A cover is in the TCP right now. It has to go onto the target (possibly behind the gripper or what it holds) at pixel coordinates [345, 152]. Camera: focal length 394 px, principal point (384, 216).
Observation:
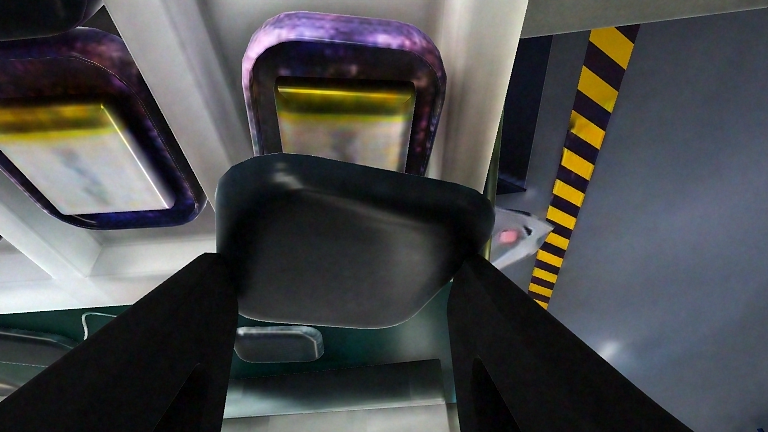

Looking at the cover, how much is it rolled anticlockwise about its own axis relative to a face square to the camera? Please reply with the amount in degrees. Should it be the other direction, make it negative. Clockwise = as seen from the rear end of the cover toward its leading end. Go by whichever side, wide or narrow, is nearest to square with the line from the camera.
-13
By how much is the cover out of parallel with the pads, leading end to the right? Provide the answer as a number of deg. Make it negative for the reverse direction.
0
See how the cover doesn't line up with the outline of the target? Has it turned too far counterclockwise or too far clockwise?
clockwise
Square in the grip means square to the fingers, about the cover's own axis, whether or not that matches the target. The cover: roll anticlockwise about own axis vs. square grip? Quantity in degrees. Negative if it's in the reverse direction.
-14
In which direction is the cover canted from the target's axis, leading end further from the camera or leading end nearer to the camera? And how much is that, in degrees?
6° nearer
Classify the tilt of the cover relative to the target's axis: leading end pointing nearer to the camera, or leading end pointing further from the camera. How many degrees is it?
6° nearer
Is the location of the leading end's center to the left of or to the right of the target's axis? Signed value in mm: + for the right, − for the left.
0.0
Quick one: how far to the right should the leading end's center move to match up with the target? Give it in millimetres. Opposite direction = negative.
0.0
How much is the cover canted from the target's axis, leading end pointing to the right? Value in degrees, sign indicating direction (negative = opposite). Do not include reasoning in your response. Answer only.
0
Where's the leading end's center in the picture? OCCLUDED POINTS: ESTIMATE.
(342, 260)
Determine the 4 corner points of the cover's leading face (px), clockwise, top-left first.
(213, 134), (524, 194), (402, 320), (218, 305)
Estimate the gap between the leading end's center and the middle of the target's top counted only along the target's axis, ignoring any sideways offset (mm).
27.7
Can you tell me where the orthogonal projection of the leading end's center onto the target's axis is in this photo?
(342, 260)
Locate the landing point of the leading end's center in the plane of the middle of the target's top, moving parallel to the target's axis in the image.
(345, 152)
